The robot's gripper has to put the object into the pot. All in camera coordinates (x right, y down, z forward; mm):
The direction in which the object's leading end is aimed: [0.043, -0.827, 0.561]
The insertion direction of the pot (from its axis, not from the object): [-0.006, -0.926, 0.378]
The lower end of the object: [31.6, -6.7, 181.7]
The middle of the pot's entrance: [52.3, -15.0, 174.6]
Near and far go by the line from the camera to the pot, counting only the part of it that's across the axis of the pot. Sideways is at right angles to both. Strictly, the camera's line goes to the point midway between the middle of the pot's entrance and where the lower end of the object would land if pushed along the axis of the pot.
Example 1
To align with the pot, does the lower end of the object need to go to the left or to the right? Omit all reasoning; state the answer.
Right
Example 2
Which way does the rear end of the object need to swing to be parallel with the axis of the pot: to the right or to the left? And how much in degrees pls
0 degrees
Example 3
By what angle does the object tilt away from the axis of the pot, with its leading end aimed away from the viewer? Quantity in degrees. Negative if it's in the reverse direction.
12
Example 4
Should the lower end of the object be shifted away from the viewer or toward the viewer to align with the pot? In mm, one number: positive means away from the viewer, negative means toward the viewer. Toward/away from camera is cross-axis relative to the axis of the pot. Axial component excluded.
-4.0
